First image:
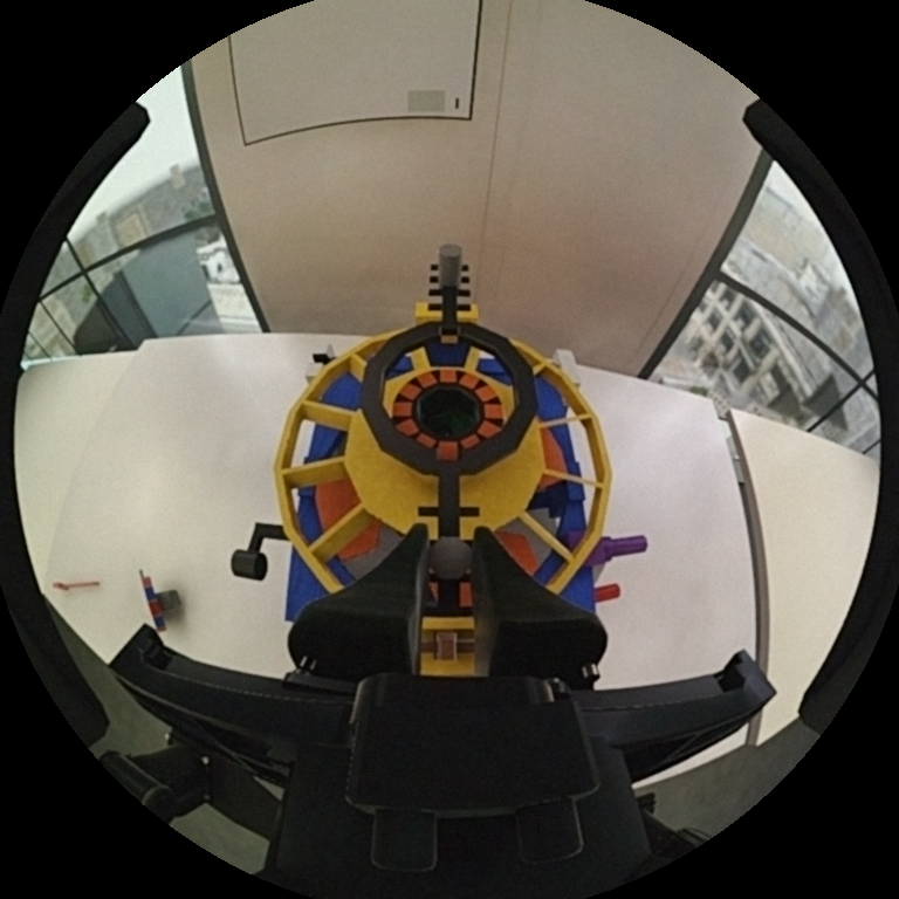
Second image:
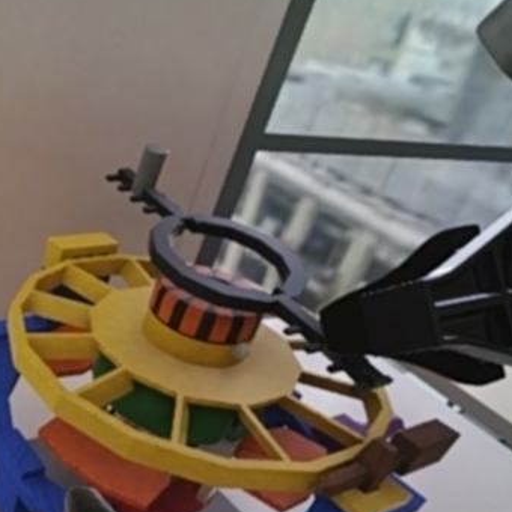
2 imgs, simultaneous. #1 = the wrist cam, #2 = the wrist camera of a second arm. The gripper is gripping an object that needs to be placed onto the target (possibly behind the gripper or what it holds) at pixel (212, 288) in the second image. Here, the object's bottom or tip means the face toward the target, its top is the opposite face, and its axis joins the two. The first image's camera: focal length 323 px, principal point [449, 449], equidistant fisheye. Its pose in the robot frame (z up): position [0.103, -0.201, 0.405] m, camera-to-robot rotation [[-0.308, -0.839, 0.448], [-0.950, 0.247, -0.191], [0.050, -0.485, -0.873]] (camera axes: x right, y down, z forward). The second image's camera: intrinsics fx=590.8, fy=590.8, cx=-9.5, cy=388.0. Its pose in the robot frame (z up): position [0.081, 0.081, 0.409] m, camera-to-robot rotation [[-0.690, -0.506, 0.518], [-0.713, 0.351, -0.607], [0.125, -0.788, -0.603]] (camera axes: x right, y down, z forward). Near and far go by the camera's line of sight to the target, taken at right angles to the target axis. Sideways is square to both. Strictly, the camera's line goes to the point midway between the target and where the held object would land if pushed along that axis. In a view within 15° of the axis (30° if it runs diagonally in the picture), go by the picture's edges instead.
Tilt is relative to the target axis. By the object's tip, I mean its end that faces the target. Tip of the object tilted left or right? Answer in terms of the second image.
Left

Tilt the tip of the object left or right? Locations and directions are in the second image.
Right

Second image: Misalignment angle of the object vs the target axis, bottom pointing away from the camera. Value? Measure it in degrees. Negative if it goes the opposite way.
6

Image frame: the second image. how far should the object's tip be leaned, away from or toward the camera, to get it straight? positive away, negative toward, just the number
-6°

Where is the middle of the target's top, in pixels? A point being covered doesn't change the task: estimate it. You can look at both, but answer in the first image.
[448, 409]

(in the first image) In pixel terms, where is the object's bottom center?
[449, 393]

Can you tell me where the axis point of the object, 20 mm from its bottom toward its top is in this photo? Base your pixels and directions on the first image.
[449, 369]

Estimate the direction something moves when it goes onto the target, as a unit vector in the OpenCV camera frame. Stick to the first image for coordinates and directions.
[-0.05, 0.48, 0.87]

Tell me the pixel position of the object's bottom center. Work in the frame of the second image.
[222, 265]

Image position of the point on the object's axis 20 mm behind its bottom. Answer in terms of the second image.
[238, 234]

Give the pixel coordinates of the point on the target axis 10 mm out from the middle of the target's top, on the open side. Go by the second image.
[219, 273]

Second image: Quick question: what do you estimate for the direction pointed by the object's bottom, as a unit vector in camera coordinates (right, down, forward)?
[-0.15, 0.71, 0.69]

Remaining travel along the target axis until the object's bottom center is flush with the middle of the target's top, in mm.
15.0 mm

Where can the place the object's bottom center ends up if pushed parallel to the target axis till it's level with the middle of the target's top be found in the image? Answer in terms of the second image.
[213, 289]

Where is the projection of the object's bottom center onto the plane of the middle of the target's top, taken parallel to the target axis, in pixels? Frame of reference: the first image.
[447, 410]
